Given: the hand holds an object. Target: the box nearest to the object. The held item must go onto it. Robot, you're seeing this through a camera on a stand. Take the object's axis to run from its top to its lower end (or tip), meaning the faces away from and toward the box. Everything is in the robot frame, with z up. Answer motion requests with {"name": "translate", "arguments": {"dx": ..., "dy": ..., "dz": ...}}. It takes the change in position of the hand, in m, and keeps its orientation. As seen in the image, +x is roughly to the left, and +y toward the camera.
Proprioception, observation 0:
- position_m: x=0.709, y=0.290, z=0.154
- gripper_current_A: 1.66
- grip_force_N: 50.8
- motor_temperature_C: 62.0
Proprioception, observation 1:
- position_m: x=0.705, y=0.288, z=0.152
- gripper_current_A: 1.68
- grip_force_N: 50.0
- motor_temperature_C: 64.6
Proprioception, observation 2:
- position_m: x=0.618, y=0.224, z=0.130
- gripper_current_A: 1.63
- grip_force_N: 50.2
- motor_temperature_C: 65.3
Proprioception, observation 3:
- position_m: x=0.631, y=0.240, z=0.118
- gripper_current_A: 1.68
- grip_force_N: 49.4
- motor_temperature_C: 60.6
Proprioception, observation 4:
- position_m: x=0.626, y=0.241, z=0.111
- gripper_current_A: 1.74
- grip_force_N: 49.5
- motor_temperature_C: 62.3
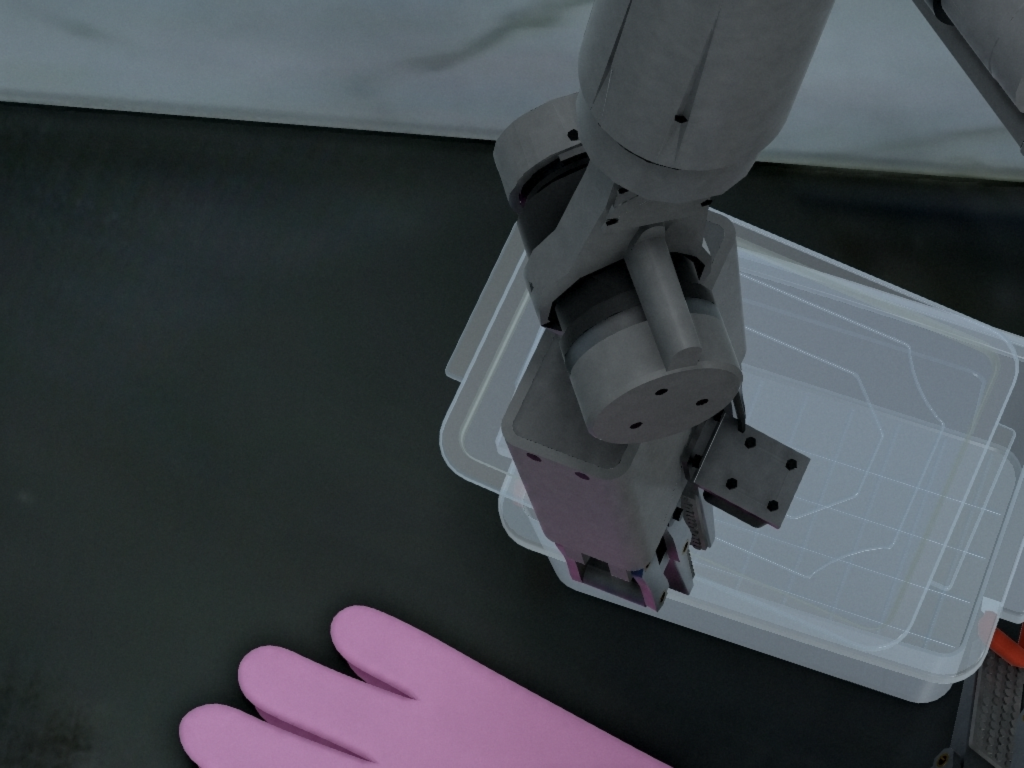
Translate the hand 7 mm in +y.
{"name": "translate", "arguments": {"dx": 0.000, "dy": 0.007, "dz": 0.000}}
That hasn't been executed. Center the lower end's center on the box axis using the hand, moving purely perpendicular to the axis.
{"name": "translate", "arguments": {"dx": -0.020, "dy": 0.012, "dz": 0.000}}
